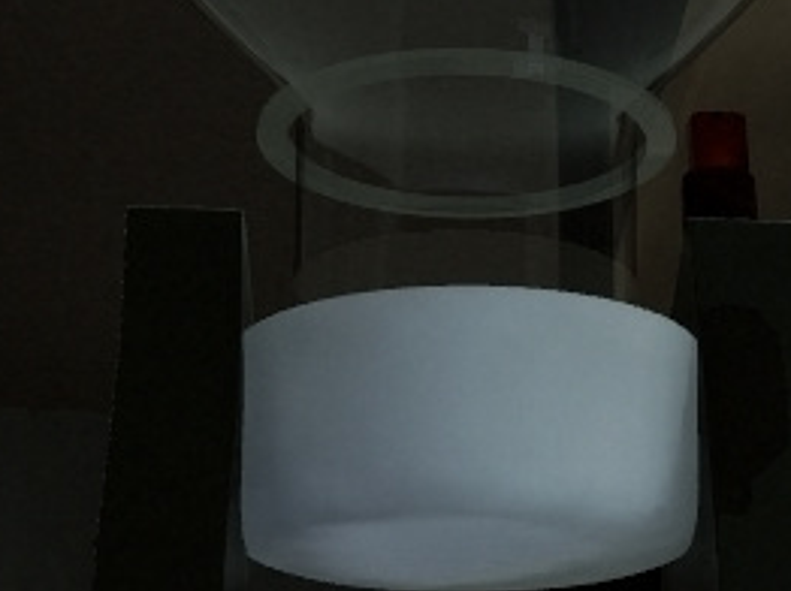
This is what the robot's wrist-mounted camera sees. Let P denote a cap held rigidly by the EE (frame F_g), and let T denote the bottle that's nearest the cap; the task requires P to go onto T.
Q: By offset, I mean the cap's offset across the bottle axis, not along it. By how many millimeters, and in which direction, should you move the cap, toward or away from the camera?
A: 12 mm away from the camera
